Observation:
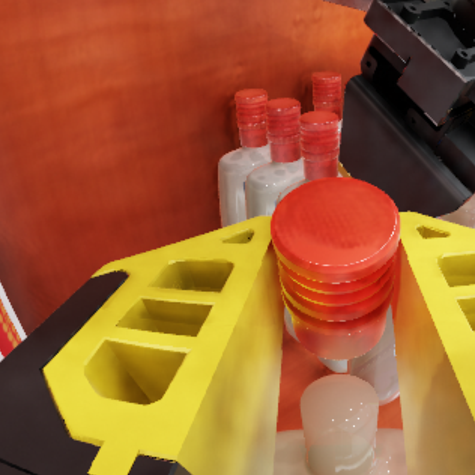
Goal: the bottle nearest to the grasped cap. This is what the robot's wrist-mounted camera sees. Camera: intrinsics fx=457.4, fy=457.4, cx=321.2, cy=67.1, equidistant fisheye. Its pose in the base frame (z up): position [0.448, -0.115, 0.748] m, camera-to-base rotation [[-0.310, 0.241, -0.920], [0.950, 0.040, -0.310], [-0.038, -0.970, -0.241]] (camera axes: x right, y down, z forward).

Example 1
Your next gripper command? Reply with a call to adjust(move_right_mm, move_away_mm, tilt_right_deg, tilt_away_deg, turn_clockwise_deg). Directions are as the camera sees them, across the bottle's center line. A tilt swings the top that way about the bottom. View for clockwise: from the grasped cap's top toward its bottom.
adjust(-0.5, -10.3, 0, 15, 0)
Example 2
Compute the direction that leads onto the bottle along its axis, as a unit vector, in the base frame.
[0.00, 0.00, -1.00]
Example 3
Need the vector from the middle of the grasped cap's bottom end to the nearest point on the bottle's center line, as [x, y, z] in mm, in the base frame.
[9.9, 2.6, 0.0]
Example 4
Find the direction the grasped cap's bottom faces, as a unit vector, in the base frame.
[-0.25, -0.07, -0.97]
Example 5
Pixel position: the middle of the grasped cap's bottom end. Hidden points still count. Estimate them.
(339, 321)
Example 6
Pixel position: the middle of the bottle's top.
(339, 402)
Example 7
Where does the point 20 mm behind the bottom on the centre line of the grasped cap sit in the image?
(337, 272)
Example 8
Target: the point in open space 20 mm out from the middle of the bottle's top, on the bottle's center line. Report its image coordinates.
(338, 351)
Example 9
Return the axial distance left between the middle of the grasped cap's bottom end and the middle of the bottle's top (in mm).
19.0
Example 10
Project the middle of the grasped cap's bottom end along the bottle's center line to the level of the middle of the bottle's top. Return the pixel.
(340, 370)
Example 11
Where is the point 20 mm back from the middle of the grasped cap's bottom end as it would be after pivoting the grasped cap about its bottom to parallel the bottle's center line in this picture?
(337, 254)
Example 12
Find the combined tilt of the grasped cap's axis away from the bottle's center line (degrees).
15.0
